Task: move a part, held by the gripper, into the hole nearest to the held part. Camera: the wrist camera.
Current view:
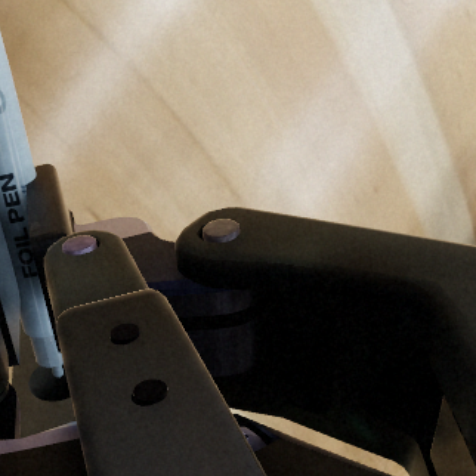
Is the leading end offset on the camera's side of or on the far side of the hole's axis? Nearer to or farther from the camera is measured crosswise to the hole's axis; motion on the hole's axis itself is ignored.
camera's side
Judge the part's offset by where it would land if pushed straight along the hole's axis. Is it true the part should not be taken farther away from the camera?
No
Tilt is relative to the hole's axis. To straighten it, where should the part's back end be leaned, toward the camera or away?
It should be leaned toward the camera.
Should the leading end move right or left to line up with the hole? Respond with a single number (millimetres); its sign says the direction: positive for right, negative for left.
-0.5
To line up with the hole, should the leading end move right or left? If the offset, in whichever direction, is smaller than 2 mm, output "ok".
ok
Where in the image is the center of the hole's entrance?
[57, 379]
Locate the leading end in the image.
[59, 376]
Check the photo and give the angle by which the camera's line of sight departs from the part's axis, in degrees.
54°
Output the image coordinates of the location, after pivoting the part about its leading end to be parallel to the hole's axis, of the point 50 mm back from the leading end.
[8, 189]
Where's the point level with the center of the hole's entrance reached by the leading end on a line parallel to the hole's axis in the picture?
[62, 388]
